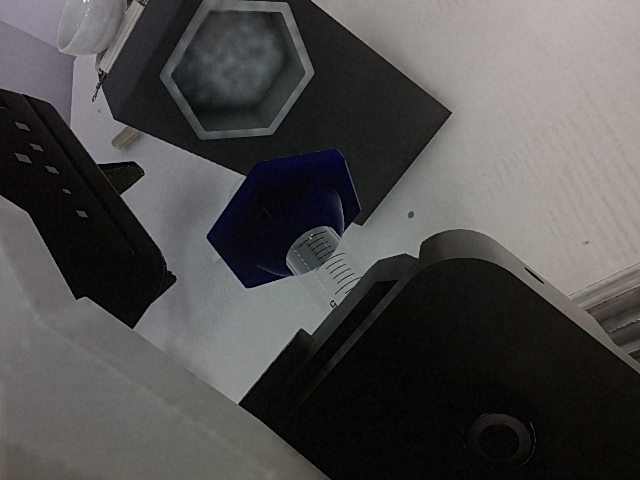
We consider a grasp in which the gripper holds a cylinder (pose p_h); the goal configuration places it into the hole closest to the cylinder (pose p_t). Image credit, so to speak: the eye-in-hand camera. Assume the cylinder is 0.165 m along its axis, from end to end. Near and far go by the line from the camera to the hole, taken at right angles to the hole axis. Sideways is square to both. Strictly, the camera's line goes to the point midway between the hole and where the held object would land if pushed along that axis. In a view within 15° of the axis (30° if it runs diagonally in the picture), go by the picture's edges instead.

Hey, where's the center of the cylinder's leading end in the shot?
(286, 217)

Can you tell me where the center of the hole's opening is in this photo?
(241, 74)

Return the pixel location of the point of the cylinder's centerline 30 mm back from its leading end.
(332, 275)

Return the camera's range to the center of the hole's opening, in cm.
25.9 cm

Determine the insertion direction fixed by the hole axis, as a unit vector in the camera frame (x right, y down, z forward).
[-0.43, -0.61, 0.67]

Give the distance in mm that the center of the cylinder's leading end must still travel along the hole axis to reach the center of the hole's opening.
89.2 mm

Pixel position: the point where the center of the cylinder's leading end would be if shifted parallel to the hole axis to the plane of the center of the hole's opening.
(210, 103)

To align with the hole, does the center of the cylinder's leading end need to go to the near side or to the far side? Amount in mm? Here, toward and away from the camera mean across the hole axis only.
near side, 2.1 mm

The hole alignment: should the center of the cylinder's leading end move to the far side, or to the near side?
near side

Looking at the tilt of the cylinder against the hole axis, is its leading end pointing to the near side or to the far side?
near side

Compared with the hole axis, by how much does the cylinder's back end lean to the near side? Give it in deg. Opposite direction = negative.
-7

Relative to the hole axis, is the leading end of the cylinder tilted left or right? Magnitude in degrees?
left, 3°

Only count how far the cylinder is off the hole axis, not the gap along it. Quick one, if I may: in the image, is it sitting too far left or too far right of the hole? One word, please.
left
